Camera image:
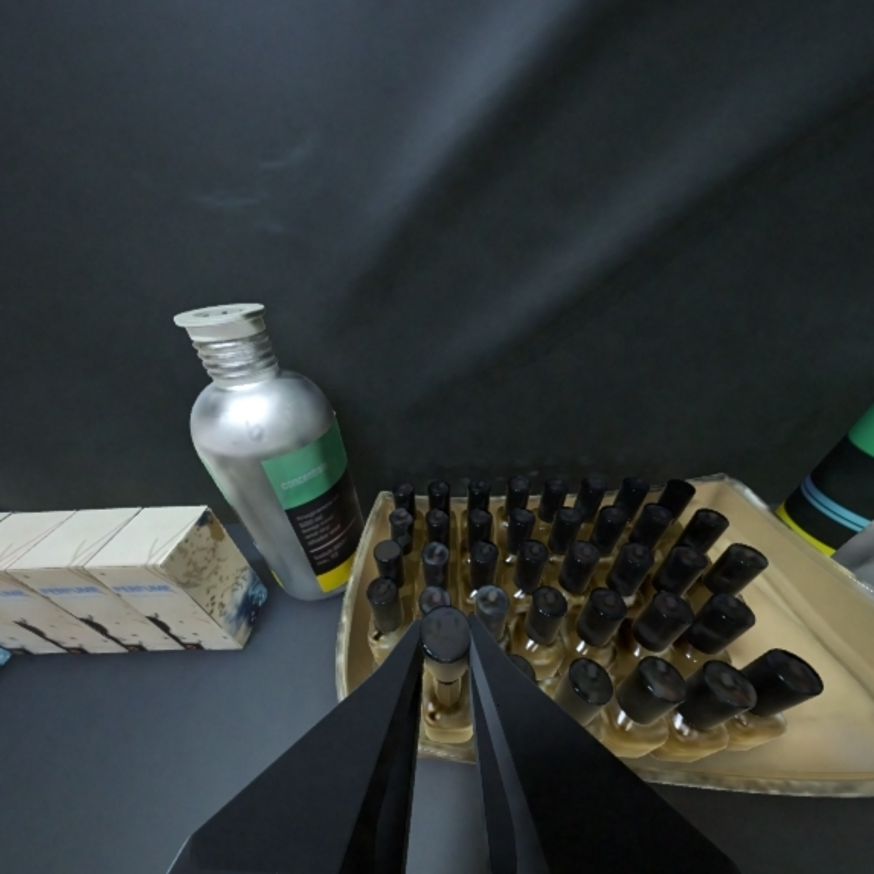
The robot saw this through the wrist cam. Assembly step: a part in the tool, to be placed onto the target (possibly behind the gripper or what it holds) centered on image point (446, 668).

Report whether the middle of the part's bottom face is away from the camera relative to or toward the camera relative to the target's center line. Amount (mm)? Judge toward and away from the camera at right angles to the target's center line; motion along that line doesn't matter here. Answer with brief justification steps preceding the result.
Leading end at (446, 656), target at (446, 668)
Gap along the axis ≈ 18.9 mm
Pushed straight on, it lands at (447, 675)
Its miss has a component of 7.5 px toward the camera
Scale that way ≈ 2.85 px/mm
Offset = 7.5 / 2.85 = 2.6 mm
So: toward, 2.6 mm
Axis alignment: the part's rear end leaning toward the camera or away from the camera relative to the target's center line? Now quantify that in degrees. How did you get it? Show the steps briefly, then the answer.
If it were straight, the part would be seen about 20° from end-on
It's seen about 12° from end-on
Its rear end leans 20 - 12 = 8° toward the camera, so its leading end points away from the camera
So: toward, 8°
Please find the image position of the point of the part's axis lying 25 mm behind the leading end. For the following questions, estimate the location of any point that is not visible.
(445, 636)
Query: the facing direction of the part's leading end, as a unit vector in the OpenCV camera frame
[0.05, 0.70, 0.71]
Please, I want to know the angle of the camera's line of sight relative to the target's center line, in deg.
19°
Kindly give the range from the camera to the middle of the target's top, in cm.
14.9 cm
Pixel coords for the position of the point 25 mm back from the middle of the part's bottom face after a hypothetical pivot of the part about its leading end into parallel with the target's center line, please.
(445, 623)
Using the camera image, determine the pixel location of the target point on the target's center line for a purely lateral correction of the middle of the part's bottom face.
(446, 648)
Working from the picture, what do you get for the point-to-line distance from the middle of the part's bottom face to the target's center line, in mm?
2.6 mm
